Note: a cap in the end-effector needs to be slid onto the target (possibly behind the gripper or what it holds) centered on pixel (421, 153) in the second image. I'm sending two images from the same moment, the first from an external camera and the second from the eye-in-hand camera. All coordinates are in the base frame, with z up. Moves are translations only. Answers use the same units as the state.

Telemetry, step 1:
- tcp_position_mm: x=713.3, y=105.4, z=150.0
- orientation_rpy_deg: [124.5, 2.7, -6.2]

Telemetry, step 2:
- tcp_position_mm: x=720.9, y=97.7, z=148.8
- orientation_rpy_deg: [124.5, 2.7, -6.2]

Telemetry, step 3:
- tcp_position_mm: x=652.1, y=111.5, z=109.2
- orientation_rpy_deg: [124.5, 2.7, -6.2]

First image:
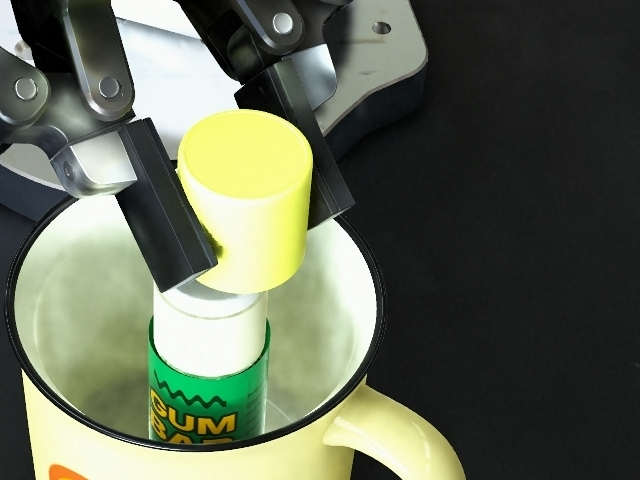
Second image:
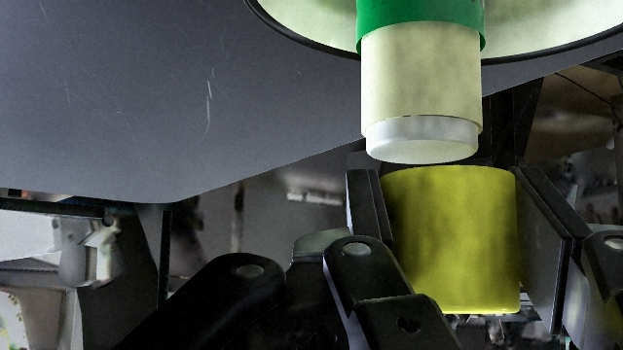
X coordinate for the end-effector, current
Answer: 652.1

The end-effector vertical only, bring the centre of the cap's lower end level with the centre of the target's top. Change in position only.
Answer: x=0.0, y=0.0, z=-5.2

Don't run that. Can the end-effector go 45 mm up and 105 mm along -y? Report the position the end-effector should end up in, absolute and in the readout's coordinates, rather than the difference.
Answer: x=652.1, y=6.5, z=154.2

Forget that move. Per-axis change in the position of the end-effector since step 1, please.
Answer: x=-61.2, y=6.1, z=-40.8
